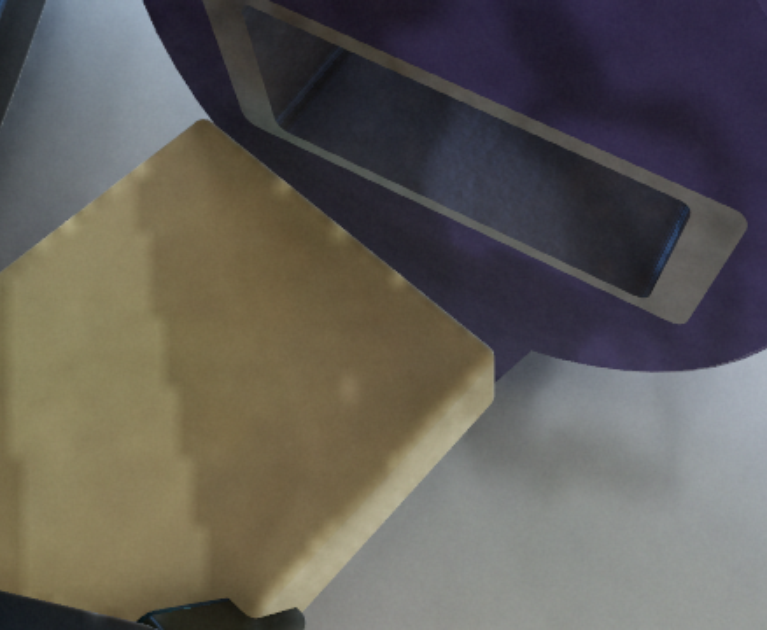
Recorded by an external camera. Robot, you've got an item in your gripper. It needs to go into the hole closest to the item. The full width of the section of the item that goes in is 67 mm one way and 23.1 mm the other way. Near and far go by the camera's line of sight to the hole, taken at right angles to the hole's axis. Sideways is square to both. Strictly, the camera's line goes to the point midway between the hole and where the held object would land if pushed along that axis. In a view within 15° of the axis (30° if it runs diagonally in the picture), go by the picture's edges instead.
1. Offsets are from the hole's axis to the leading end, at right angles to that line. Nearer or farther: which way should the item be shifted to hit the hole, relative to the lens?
Nearer
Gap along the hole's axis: 13.2 mm
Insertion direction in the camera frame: [0.44, -0.79, 0.43]
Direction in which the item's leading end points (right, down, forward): [0.64, -0.69, 0.33]
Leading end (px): [353, 257]
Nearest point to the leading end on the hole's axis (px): [414, 224]
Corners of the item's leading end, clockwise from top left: [202, 110], [499, 351], [498, 397], [242, 185]
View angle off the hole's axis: 58°
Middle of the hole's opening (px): [456, 161]
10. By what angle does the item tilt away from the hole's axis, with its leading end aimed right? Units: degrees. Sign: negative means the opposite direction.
11
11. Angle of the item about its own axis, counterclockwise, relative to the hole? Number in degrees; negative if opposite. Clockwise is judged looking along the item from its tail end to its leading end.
1
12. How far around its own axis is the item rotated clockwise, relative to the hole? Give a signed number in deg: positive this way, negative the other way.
-1
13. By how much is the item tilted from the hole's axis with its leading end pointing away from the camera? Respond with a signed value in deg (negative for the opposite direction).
-8
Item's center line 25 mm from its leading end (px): [243, 359]
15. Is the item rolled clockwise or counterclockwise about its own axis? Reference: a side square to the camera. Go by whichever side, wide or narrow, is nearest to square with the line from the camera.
Counterclockwise
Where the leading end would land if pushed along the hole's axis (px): [392, 202]
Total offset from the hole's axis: 24.3 mm
